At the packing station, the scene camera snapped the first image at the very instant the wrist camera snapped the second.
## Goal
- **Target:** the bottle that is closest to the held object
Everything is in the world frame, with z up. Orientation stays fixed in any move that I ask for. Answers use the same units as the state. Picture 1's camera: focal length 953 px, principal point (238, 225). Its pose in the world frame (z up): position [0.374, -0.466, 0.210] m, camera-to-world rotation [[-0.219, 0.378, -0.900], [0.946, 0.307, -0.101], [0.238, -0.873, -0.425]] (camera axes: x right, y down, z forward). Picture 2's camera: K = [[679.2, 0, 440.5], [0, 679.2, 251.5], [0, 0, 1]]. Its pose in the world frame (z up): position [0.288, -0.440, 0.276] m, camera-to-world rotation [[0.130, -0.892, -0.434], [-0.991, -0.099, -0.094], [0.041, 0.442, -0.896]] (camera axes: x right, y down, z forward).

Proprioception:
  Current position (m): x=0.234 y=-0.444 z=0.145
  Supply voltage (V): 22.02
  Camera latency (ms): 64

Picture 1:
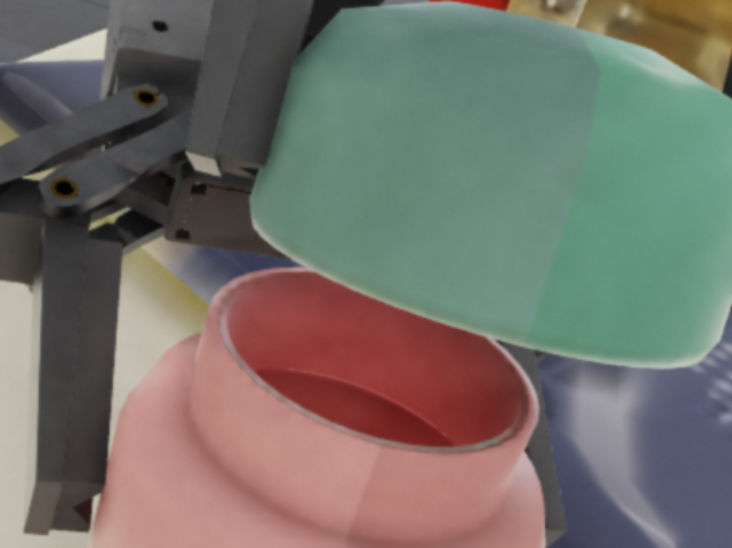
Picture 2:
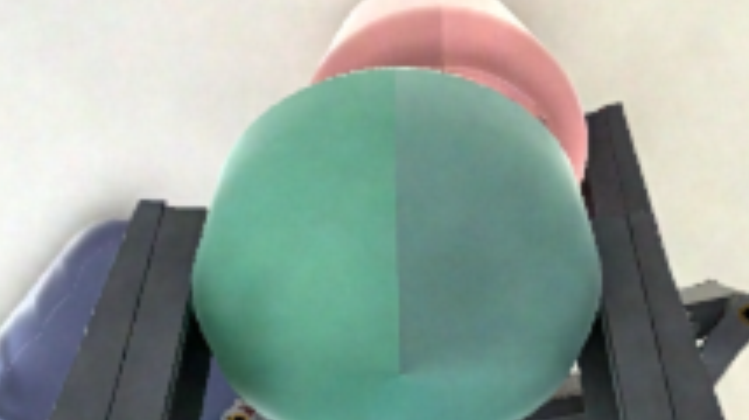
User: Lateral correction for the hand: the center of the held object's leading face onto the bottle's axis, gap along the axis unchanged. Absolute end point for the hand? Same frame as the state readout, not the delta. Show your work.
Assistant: Now at x=0.234 y=-0.444 z=0.145
Move by x=0.001 y=-0.010 z=0.000
x: 0.234 + 0.001 = 0.235
y: -0.444 - 0.010 = -0.454
z: 0.145 + 0.000 = 0.145
So: x=0.235 y=-0.454 z=0.145
